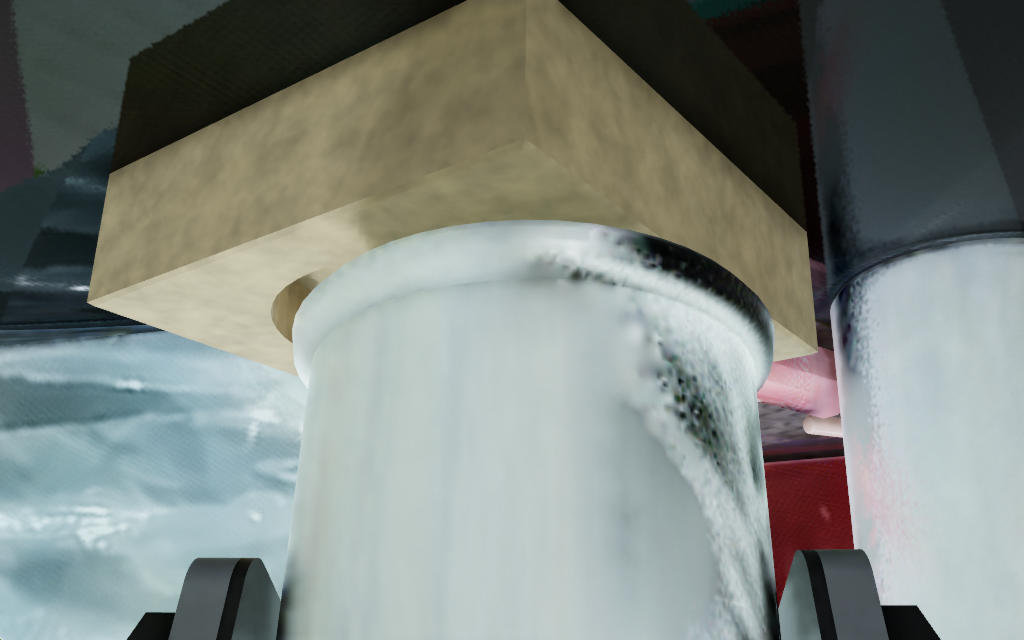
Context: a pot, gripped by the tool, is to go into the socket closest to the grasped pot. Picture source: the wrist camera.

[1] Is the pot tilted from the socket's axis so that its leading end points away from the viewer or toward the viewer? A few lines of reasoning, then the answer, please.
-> If it were straight, the pot would be seen about 70° from end-on
It's seen about 63° from end-on
Its rear end leans 70 - 63 = 7° toward the viewer, so its leading end points away from the viewer
So: Away
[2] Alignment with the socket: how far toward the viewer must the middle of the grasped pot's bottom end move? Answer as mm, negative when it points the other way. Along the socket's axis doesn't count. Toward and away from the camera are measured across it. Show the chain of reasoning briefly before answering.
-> Leading end at (531, 342), socket at (452, 327)
Gap along the axis ≈ 18.6 mm
Pushed straight in, it lands at (532, 222)
Its miss has a component of 106.0 px toward the viewer
Scale that way ≈ 2.41 px/mm
Offset = 106.0 / 2.41 = 44.0 mm
So: -44.0
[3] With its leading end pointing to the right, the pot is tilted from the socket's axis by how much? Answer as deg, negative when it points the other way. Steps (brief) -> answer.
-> Leading end at (531, 342)
30 mm back along its center line: (529, 557)
If it were straight, that would be at (529, 563)
The difference has a component of 2.0 px to the left
At about 7.9 px/mm, that's 2.0 / 7.9 = 0.3 mm
Its rear end leans asin(0.3 / 30) = 1° that way, so its leading end points to the right
So: 1
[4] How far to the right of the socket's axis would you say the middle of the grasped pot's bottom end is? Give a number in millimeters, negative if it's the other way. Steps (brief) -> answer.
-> Leading end at (531, 342), socket at (452, 327)
Gap along the axis ≈ 18.6 mm
Pushed straight in, it lands at (532, 222)
Its miss has a component of 76.2 px to the right
Scale that way ≈ 6.09 px/mm
Offset = 76.2 / 6.09 = 12.5 mm
So: 12.5
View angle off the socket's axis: 69 degrees
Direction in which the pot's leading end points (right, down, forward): [0.02, -0.88, 0.47]
